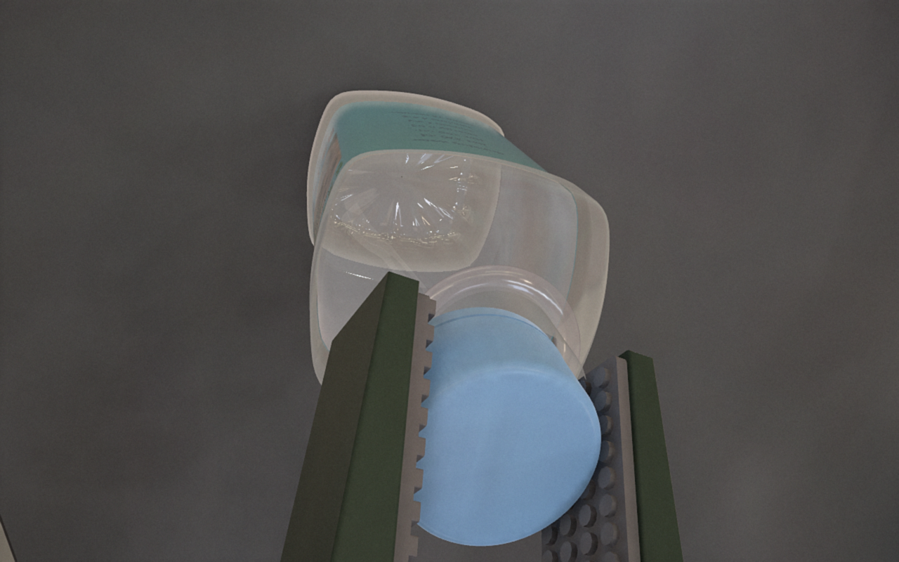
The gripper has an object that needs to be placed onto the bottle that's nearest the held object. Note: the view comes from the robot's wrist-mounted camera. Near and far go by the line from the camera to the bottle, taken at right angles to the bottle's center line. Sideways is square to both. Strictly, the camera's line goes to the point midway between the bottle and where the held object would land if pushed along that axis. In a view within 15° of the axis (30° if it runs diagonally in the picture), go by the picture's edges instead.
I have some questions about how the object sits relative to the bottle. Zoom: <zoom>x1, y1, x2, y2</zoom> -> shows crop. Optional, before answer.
<zoom>230, 142, 650, 562</zoom>
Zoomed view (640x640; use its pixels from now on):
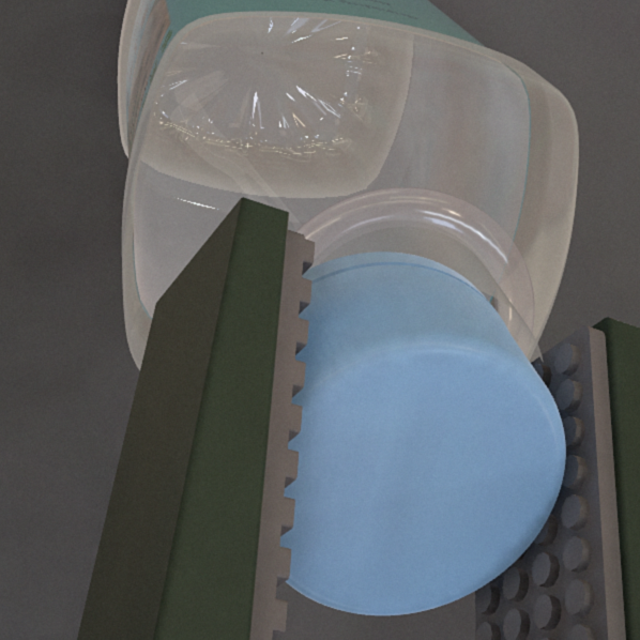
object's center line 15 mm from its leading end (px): (403,464)

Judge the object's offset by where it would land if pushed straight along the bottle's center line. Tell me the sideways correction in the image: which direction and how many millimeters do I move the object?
Right, 5.8 mm
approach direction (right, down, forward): [-0.16, -0.33, 0.93]
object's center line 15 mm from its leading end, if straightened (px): (394,458)

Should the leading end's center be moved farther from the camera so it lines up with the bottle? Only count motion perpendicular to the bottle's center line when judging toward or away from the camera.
yes

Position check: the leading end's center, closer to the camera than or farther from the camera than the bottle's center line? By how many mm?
closer, 2.8 mm

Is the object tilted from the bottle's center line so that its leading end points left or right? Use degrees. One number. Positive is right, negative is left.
-2

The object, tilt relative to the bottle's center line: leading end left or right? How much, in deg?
left, 2°
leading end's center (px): (365,385)
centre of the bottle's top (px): (396,326)

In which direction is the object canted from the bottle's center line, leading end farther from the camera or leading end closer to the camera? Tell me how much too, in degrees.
closer, 4°

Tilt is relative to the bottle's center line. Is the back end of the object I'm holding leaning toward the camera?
No.
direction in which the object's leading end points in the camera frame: [-0.22, -0.38, 0.90]
